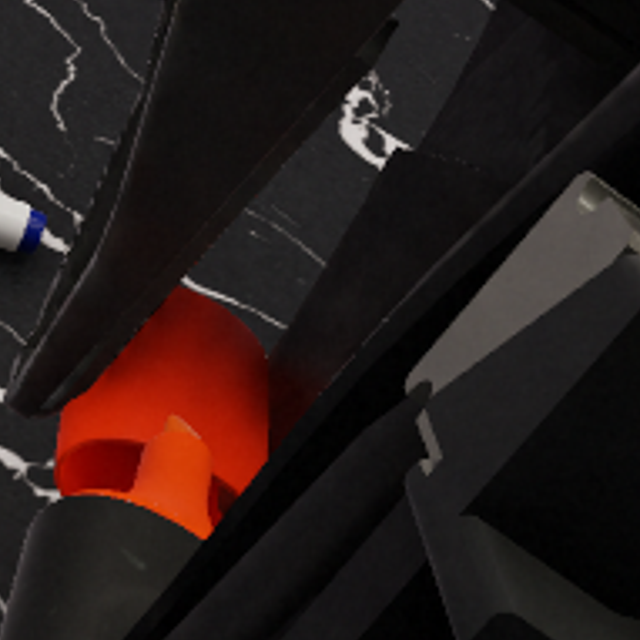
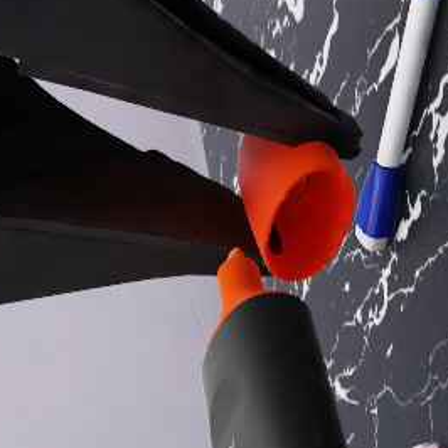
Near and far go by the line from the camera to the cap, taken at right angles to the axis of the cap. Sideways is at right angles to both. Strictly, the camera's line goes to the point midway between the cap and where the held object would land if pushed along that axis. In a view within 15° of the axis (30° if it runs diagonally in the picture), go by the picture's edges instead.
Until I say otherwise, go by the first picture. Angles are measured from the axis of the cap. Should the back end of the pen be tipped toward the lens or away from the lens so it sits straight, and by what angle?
Away from the lens, 5°
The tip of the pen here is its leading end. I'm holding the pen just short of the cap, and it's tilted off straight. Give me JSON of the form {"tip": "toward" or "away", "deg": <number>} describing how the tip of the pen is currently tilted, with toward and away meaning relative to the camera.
{"tip": "away", "deg": 5}
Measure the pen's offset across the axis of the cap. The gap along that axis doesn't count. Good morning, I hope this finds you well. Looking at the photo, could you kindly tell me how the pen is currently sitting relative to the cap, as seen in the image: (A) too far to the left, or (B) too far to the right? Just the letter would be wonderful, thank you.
B
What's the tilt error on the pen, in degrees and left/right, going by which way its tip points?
3° right
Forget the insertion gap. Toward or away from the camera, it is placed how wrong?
Too much toward the camera
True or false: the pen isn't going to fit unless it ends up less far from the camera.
False
